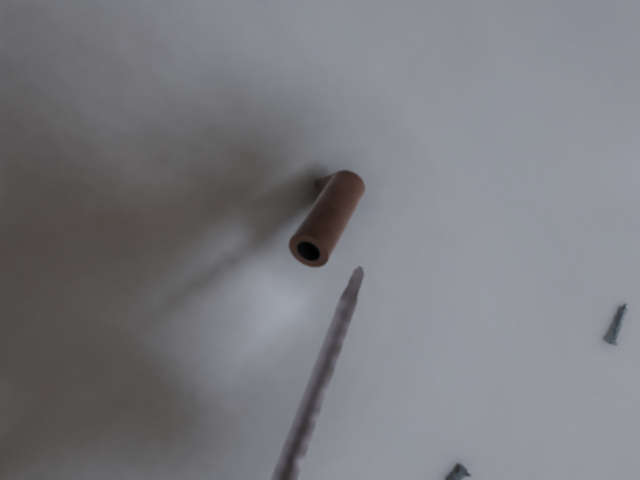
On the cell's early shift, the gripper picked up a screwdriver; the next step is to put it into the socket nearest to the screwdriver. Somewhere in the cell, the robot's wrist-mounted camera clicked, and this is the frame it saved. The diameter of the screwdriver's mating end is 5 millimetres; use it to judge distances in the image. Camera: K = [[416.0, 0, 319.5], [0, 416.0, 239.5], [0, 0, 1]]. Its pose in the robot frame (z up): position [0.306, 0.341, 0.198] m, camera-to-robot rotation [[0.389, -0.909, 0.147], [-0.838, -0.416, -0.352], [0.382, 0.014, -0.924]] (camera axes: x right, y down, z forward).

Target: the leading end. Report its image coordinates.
(360, 267)

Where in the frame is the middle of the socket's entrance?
(308, 251)

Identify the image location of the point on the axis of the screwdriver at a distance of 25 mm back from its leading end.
(337, 329)

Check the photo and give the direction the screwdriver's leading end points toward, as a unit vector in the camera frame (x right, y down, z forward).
[0.31, -0.62, 0.72]

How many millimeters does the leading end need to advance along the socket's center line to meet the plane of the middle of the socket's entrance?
2.0 mm

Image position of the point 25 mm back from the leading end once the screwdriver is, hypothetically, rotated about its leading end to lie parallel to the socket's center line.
(332, 329)

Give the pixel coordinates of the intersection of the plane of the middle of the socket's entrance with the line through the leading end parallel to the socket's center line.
(362, 263)

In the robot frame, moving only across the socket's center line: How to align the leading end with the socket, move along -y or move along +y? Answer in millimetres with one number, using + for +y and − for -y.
13.7

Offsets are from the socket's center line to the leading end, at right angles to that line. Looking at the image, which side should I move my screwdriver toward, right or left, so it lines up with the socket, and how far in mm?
Left, 17.0 mm

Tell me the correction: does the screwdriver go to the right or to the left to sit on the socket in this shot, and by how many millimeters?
To the left, 17.0 millimeters

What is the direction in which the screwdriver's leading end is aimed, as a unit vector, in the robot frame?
[0.79, -0.26, -0.56]

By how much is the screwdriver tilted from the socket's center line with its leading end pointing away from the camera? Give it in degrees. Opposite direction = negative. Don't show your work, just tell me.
3

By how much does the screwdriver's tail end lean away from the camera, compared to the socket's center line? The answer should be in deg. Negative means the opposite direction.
-3

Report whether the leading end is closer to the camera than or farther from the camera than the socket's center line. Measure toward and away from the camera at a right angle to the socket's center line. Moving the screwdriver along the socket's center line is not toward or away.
Closer

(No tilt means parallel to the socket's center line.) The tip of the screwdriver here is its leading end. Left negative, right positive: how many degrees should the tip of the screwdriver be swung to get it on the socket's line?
3°

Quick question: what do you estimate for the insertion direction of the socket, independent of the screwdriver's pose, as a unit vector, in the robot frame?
[0.81, -0.29, -0.50]
